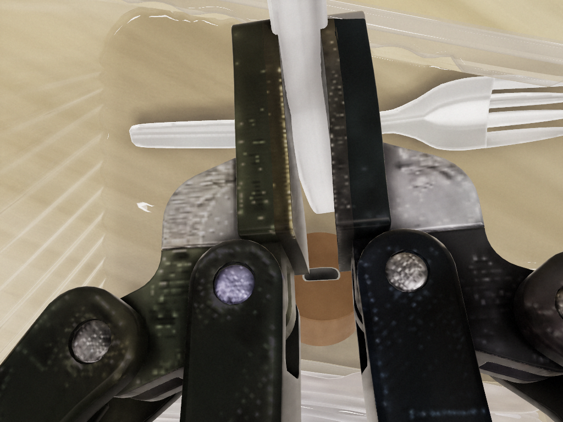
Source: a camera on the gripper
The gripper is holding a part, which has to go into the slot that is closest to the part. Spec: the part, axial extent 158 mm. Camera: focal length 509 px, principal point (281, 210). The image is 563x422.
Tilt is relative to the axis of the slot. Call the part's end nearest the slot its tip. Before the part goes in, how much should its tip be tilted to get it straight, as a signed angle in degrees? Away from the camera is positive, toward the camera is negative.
-11°
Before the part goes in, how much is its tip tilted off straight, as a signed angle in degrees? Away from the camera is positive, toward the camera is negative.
+11°
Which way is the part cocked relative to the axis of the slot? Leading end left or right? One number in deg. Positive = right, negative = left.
7
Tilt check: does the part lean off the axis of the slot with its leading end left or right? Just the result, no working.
right
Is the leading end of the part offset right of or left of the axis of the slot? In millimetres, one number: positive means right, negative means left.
0.4
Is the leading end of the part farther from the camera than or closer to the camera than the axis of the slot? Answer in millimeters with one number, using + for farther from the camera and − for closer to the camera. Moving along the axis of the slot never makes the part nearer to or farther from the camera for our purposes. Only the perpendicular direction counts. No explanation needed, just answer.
0.5
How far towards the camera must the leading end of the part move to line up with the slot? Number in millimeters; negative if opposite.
0.5
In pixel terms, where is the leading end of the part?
(328, 210)
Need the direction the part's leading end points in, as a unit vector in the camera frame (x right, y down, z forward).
[0.17, 0.42, 0.89]
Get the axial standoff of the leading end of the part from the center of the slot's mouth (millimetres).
36.2 mm
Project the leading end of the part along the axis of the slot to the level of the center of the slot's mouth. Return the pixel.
(322, 272)
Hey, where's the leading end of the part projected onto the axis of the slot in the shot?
(326, 212)
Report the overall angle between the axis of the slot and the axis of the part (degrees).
14 degrees
